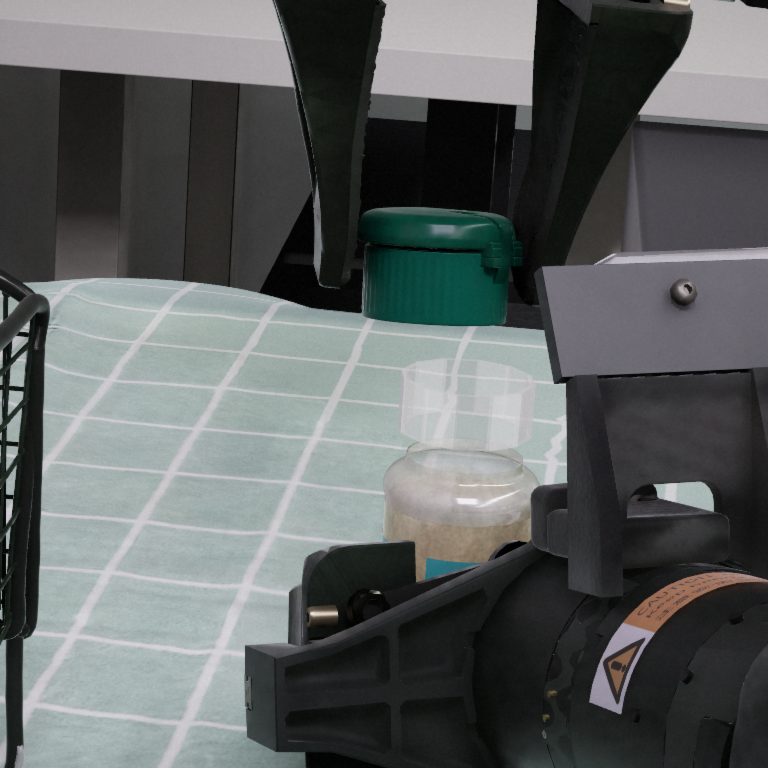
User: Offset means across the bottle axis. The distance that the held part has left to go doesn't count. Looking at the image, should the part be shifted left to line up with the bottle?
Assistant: No

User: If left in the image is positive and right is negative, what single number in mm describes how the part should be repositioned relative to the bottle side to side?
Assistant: -8.9 mm

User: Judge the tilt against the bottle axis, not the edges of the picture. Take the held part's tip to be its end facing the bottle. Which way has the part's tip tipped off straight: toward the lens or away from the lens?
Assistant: Toward the lens, by 10°.

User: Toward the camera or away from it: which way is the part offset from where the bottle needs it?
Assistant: Away

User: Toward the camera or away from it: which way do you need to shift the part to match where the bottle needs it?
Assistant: Toward

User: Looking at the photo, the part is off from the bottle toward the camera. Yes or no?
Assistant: No
